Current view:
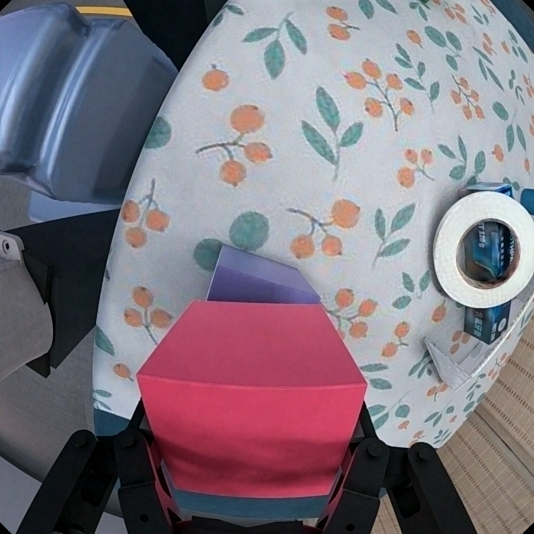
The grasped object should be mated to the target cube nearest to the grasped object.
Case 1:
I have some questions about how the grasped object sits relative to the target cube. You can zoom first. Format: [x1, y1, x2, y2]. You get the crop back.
[90, 224, 400, 534]
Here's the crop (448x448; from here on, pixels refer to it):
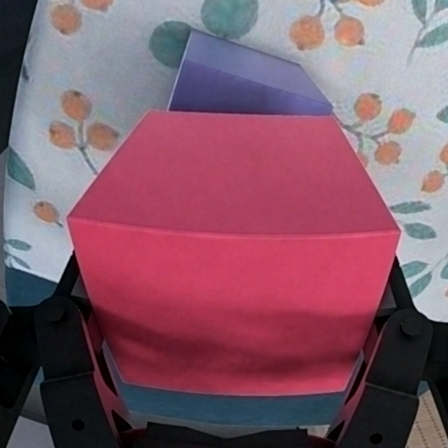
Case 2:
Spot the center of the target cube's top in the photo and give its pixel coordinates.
(236, 153)
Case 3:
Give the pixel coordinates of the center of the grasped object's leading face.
(239, 195)
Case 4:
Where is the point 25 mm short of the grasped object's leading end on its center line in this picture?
(236, 233)
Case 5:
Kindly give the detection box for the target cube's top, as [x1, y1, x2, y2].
[144, 58, 335, 224]
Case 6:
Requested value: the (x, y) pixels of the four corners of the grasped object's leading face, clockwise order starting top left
(148, 109), (334, 115), (315, 258), (161, 253)
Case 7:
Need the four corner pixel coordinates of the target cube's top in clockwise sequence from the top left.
(183, 58), (335, 106), (278, 224), (144, 192)
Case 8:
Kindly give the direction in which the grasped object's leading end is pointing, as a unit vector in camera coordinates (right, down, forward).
[-0.01, -0.21, 0.98]
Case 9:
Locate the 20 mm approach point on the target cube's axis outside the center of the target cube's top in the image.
(239, 176)
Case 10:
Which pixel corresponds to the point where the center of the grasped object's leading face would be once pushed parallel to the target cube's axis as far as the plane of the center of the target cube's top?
(235, 160)
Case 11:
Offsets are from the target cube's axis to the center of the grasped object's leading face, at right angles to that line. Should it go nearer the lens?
Yes
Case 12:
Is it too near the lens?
No
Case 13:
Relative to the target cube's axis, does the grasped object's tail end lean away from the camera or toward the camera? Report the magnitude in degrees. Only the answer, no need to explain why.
Toward, 4°
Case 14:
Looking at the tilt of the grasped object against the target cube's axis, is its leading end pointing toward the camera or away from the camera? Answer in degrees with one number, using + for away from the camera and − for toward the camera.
4
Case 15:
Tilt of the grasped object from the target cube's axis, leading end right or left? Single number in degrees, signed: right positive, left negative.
5
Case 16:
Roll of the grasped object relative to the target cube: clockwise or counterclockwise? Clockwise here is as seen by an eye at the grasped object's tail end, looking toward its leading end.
Counterclockwise
